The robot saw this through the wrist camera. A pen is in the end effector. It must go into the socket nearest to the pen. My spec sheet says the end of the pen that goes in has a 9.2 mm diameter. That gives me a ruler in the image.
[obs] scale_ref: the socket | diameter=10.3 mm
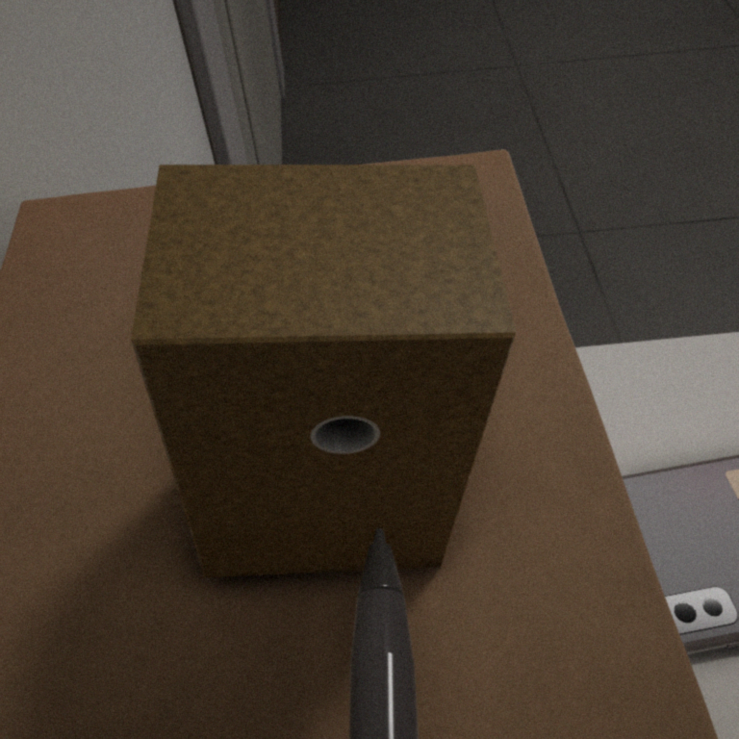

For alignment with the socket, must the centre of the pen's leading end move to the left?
Yes
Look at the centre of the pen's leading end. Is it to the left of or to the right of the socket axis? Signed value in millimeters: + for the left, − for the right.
-4.5
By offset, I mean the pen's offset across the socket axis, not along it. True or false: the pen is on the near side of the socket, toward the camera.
False
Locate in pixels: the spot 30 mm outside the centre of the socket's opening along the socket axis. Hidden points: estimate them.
(355, 608)
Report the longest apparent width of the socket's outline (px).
60
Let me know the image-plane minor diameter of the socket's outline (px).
32
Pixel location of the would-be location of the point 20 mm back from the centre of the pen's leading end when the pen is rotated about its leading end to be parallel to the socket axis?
(389, 654)
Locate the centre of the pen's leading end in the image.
(379, 528)
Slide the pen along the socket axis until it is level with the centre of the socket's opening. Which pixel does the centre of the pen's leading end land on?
(372, 443)
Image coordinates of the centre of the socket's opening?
(345, 435)
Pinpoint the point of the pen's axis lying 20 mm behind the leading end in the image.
(382, 651)
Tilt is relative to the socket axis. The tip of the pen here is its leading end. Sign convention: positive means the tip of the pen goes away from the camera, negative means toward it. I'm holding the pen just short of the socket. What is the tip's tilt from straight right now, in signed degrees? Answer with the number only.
5
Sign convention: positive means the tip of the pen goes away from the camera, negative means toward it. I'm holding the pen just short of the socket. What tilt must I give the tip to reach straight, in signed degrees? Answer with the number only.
-5
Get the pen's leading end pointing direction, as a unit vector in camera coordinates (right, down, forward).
[-0.01, -0.74, 0.67]
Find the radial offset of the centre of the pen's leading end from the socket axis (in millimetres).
5.6
